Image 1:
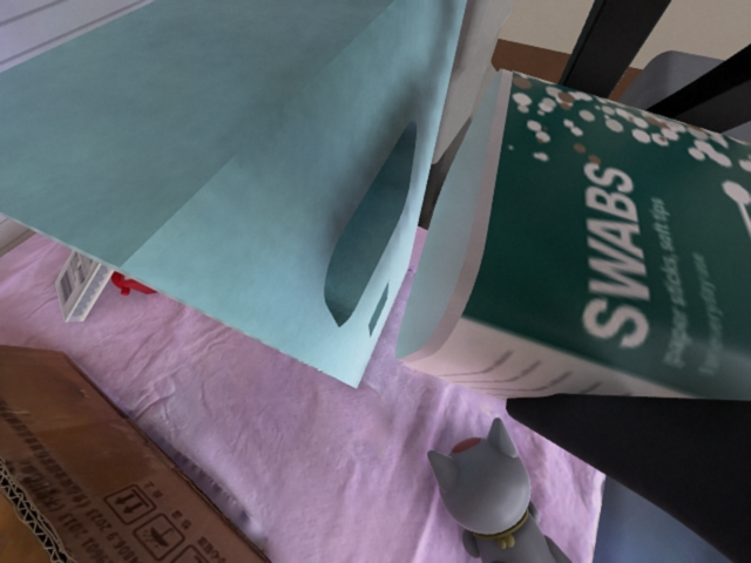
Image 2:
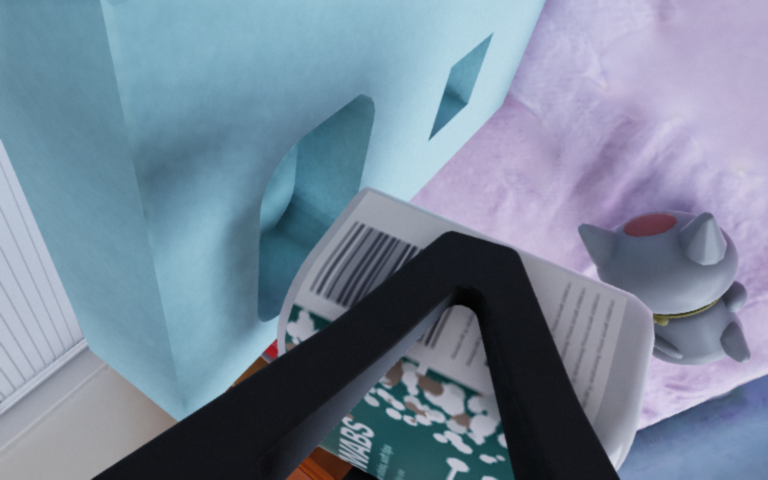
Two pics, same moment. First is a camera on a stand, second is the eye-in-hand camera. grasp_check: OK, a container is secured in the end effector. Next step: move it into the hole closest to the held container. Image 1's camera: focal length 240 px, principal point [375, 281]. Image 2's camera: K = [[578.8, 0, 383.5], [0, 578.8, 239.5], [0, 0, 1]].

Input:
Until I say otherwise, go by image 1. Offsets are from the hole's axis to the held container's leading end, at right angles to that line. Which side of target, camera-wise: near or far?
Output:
Near.
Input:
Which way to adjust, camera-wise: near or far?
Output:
Far.
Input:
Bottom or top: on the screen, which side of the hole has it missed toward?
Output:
top
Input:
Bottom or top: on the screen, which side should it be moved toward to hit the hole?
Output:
bottom
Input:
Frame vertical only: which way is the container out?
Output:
Toward the top
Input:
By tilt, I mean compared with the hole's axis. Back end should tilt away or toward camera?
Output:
toward
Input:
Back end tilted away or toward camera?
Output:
away
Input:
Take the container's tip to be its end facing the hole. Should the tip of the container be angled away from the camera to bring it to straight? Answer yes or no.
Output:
yes
